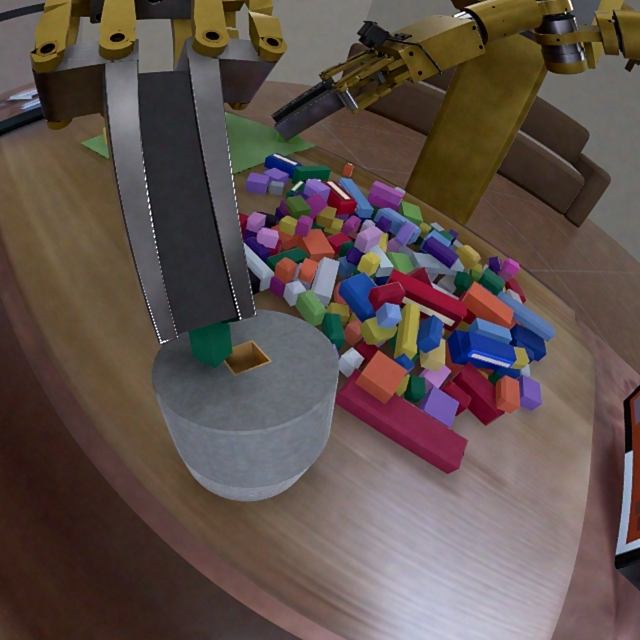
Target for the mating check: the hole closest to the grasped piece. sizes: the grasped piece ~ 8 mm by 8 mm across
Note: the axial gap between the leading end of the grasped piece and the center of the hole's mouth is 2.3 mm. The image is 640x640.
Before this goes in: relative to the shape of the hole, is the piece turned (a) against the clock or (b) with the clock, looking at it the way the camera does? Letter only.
a

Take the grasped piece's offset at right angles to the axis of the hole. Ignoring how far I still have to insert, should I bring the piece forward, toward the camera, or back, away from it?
I should bring it back.

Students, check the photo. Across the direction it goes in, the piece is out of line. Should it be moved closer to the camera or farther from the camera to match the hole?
Farther
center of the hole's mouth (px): [244, 356]
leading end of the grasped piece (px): [213, 355]
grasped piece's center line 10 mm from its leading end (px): [208, 325]
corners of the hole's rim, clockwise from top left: [219, 352], [251, 341], [269, 360], [235, 374]
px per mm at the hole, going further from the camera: 2.2
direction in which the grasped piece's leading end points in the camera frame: [-0.06, 0.84, 0.54]
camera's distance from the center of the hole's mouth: 9.4 cm
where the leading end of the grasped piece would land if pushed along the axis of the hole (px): [214, 361]
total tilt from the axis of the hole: 1 degree
